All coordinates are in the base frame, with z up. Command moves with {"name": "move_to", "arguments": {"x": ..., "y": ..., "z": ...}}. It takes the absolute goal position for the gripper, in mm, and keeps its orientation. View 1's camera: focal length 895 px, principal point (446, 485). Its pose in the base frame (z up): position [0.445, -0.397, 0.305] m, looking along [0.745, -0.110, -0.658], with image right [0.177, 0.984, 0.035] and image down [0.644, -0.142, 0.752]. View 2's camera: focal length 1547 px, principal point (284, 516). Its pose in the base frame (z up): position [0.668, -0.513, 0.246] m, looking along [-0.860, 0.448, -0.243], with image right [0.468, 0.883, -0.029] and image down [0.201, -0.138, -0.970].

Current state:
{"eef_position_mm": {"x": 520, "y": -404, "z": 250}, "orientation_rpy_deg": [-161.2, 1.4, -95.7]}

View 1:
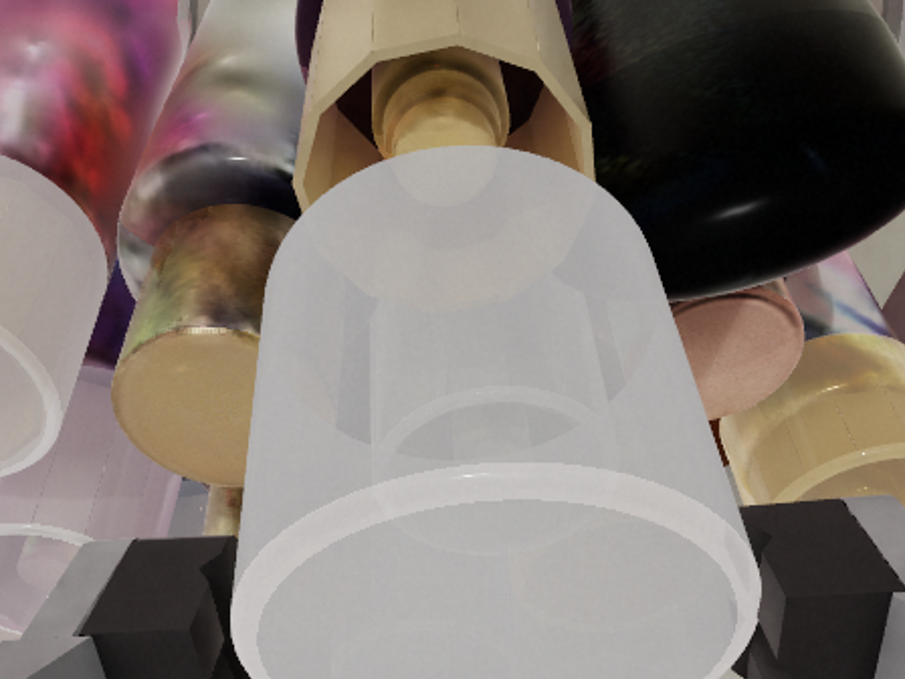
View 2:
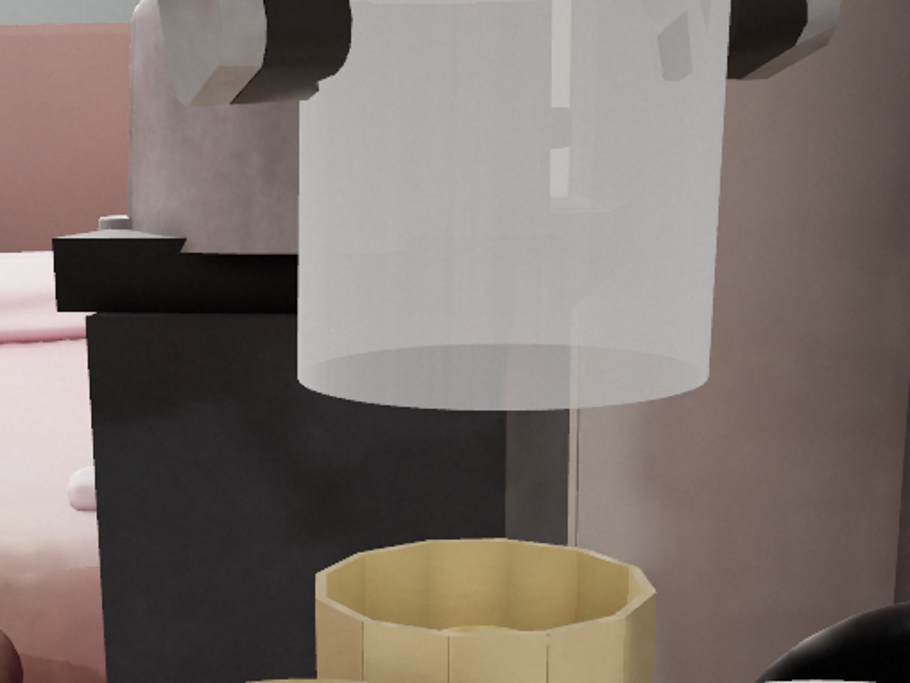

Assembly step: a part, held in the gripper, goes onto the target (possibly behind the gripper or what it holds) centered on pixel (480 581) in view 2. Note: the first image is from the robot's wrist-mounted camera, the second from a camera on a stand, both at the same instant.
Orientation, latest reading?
[-161.2, 1.4, -95.7]
